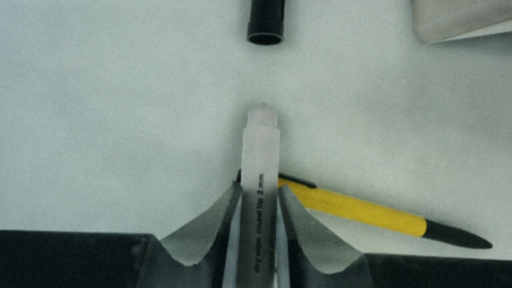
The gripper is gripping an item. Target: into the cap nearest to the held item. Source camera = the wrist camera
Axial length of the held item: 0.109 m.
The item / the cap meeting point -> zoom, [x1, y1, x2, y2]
[110, 10, 360, 260]
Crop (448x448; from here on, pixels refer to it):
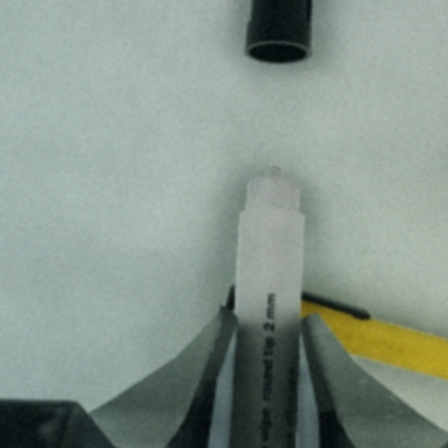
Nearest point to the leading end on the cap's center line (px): (273, 163)
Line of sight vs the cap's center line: 71°
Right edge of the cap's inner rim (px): (307, 54)
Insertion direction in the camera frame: [0.04, -1.00, 0.03]

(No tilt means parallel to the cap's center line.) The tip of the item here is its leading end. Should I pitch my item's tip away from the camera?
No.

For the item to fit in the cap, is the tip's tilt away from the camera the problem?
Yes
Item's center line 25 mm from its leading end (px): (271, 264)

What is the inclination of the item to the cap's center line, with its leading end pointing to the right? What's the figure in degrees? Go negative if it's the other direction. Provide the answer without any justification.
0
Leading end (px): (275, 166)
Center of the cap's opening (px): (278, 53)
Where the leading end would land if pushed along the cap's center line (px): (279, 59)

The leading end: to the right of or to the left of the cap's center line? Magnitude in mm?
0.5 mm right

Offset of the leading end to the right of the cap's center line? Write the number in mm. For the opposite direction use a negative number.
+0.5

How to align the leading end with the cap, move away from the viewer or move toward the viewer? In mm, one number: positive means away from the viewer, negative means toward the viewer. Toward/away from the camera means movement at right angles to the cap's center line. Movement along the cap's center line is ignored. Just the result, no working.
-4.6

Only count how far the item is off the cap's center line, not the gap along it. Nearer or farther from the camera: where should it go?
nearer
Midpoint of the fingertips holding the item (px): (267, 307)
